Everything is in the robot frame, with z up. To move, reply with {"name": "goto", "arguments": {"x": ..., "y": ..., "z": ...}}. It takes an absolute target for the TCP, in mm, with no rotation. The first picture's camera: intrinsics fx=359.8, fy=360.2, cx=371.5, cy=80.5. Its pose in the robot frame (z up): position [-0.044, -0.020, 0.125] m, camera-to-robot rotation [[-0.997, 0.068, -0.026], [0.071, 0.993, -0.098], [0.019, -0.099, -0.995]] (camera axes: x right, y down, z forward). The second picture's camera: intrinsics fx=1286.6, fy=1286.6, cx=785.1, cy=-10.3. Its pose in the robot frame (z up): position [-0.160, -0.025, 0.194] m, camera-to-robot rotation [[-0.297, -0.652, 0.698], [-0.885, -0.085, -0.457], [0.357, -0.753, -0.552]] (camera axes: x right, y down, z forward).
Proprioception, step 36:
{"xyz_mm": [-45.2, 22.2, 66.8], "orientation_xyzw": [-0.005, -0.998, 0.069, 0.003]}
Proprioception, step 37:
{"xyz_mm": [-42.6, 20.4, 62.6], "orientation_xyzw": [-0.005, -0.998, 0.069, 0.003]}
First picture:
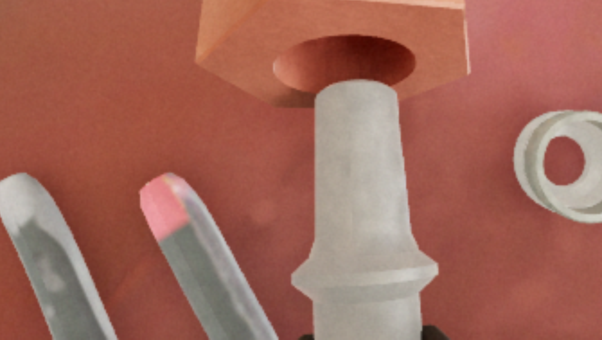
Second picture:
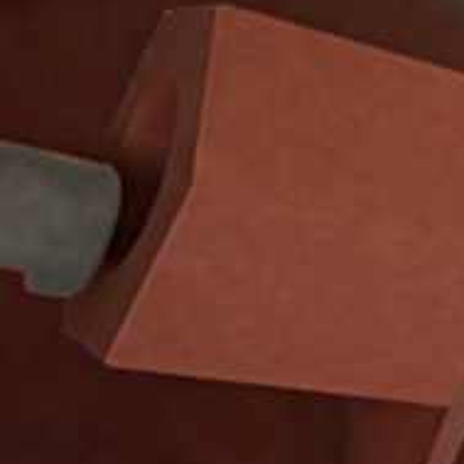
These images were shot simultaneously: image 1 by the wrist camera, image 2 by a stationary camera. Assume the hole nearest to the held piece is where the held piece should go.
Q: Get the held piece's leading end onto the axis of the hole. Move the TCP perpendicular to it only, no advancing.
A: {"name": "goto", "arguments": {"x": -41.3, "y": 17.3, "z": 72.7}}
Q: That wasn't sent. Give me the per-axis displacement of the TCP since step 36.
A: [2.6, -1.8, -4.2]
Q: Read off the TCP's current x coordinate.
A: -42.6 mm
